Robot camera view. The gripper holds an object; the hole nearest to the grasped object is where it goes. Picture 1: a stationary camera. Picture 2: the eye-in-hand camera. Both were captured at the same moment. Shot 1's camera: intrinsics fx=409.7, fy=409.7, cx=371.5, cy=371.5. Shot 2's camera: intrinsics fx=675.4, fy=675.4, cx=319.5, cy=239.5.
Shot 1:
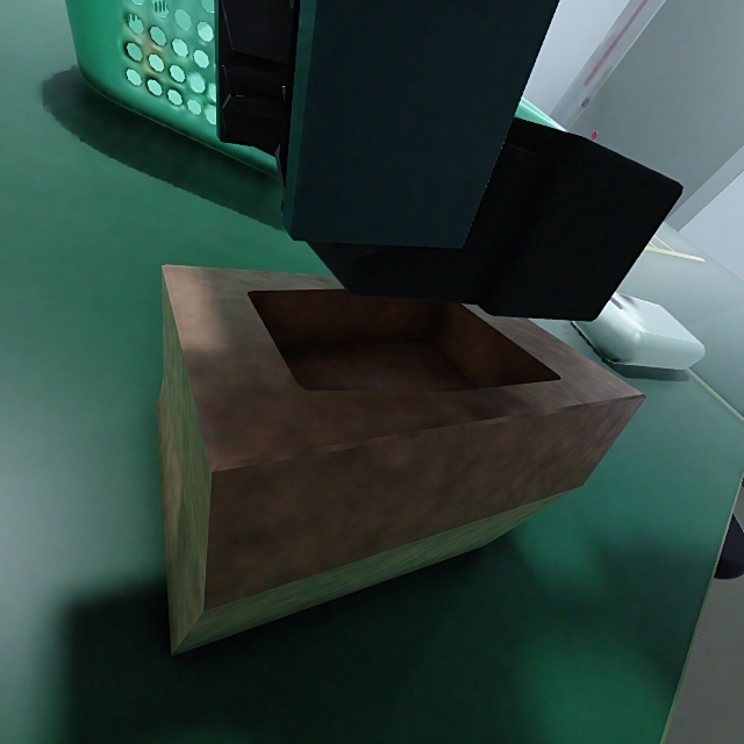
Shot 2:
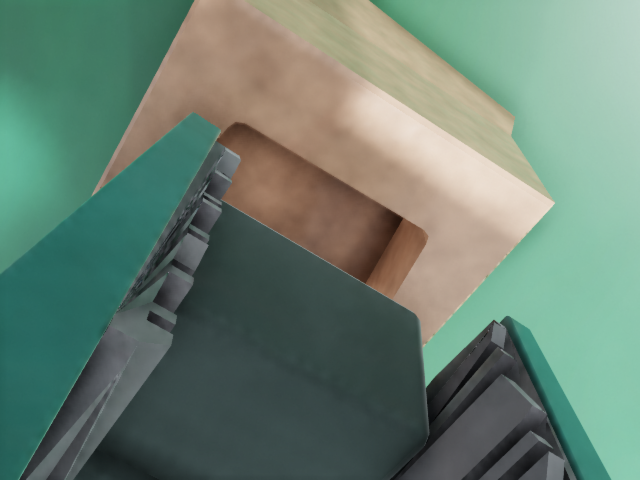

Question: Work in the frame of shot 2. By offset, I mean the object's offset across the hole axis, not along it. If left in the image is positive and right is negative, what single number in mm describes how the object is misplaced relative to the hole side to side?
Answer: +1 mm
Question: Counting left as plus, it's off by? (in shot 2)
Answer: 1 mm
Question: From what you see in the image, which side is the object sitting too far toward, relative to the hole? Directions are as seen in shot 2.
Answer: The left
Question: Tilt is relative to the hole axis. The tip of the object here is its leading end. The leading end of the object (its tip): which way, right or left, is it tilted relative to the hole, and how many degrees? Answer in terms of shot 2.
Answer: Right, 4°
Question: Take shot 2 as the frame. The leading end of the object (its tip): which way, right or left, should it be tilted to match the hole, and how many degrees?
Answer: Left, 4°
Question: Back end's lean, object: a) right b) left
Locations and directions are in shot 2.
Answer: b
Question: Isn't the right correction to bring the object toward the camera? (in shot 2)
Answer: Yes
